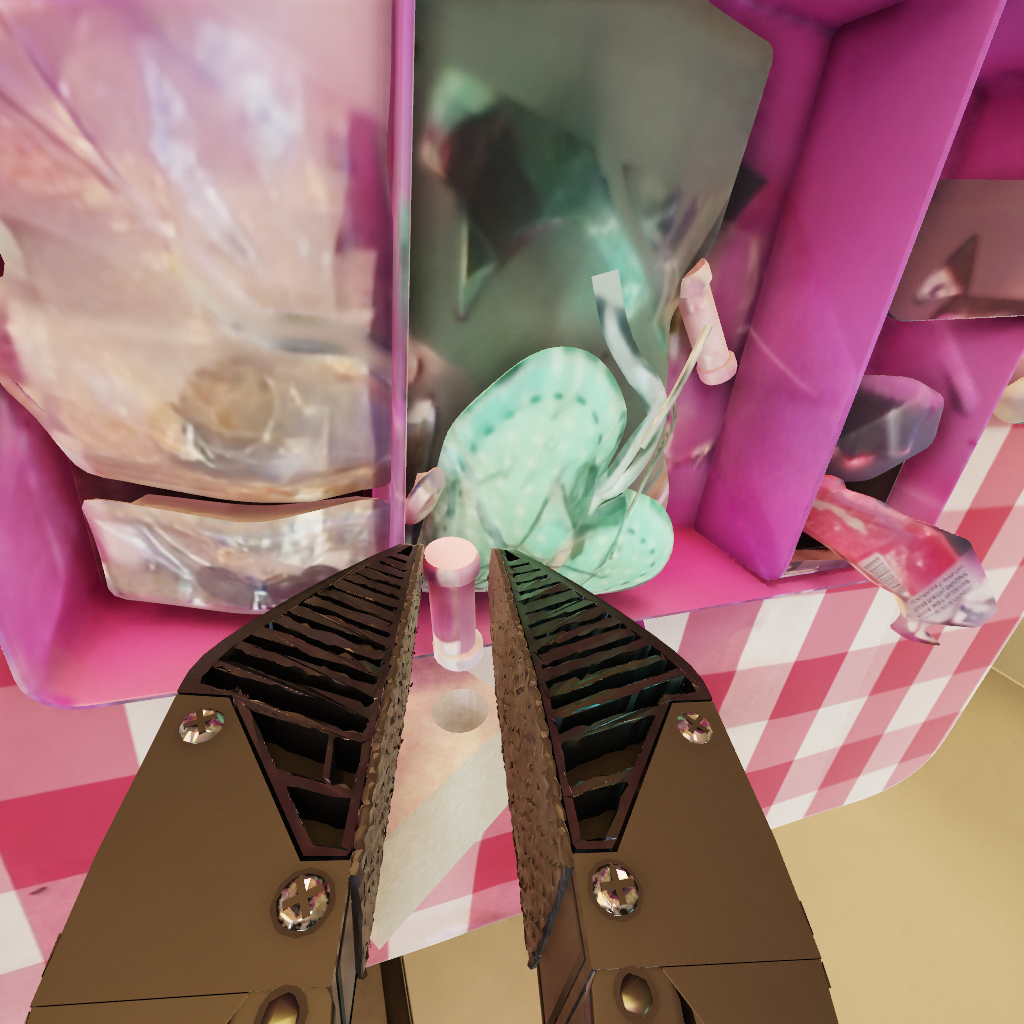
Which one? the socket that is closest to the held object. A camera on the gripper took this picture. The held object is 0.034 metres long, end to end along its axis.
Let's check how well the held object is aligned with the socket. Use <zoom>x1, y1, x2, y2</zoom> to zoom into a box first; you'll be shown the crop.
<zoom>280, 450, 610, 780</zoom>
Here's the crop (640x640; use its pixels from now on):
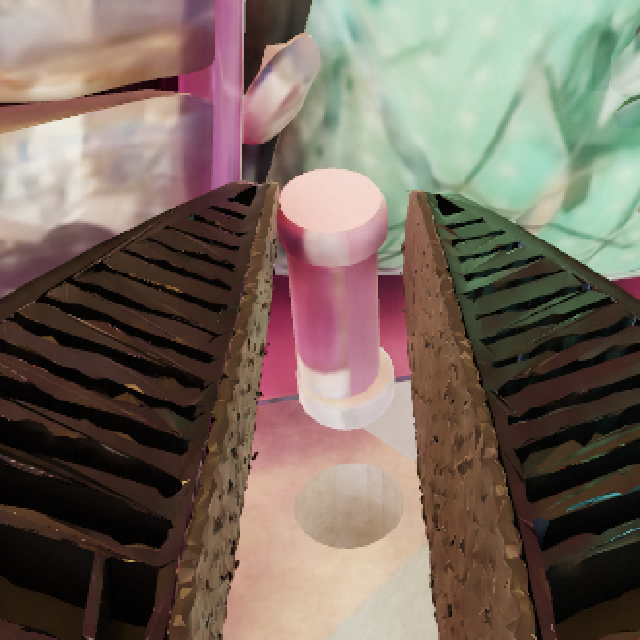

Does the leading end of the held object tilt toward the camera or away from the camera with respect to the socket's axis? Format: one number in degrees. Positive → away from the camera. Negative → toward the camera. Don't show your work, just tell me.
7.6

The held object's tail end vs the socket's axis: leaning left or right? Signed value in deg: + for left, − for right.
-1.0
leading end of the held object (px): (346, 395)
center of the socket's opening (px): (349, 503)
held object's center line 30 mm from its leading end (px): (345, 220)
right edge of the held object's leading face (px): (394, 392)
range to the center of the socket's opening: 15.5 cm
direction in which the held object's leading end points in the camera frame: [-0.05, 0.82, 0.57]
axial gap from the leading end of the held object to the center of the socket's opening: 19 mm
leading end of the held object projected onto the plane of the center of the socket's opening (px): (349, 501)
